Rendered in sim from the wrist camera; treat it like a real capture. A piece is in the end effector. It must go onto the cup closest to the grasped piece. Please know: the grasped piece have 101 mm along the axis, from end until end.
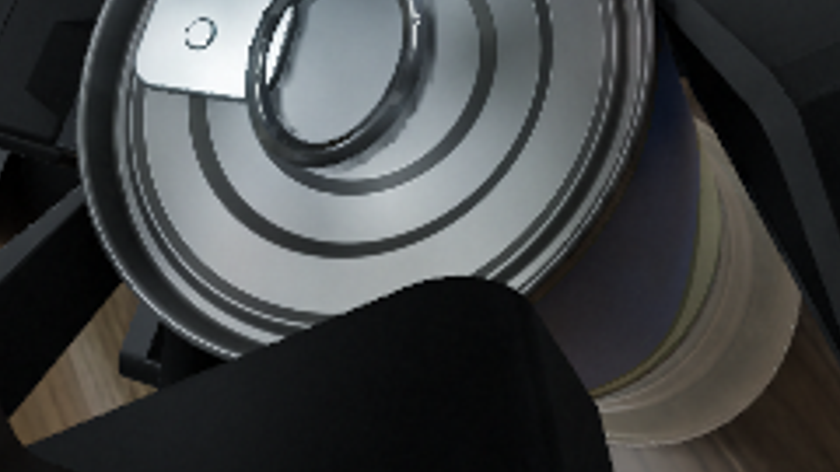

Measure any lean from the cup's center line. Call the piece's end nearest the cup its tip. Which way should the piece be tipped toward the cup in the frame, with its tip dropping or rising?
rising
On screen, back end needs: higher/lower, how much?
Lower, 5°
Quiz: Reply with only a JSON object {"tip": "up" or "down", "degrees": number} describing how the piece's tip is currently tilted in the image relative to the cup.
{"tip": "down", "degrees": 5}
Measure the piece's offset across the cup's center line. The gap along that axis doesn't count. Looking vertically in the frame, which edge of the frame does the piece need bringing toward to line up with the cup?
The bottom edge
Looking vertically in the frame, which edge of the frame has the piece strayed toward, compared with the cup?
The top edge
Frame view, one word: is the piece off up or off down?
up
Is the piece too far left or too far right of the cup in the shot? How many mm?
Left, 2.2 mm
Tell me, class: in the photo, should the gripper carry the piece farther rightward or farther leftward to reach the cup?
It should carry it farther rightward.
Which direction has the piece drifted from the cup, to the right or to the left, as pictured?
It has drifted to the left.
